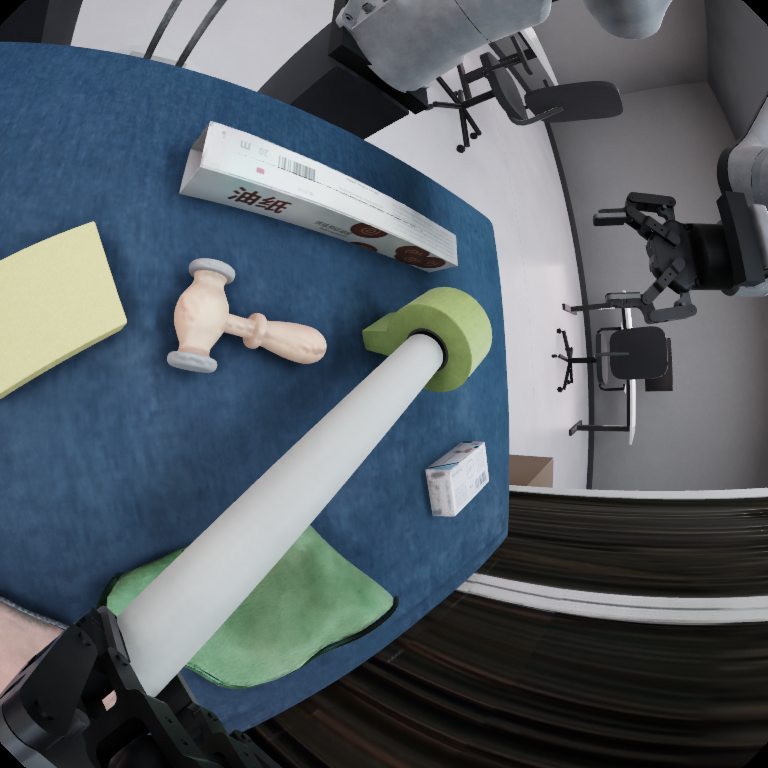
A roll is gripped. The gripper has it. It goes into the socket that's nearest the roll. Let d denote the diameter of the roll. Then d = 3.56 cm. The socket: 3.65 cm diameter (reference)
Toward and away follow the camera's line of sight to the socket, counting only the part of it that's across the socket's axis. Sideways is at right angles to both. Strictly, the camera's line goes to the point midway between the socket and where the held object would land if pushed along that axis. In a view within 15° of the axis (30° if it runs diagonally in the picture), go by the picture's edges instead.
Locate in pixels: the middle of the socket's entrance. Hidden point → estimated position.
x=426, y=350

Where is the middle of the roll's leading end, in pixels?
x=423, y=353

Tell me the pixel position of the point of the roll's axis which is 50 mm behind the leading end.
x=395, y=383

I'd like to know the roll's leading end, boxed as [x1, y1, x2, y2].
[404, 334, 443, 372]

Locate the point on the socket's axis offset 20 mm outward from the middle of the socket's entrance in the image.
x=414, y=361

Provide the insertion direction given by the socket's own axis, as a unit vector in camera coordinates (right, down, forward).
[0.57, -0.50, 0.65]

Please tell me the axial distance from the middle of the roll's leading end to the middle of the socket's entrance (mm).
4.6 mm

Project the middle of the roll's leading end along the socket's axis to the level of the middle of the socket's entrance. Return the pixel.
x=426, y=351

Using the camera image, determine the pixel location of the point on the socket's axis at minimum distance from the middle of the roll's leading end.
x=424, y=352

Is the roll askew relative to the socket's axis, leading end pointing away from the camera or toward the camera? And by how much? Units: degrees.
Away, 6°
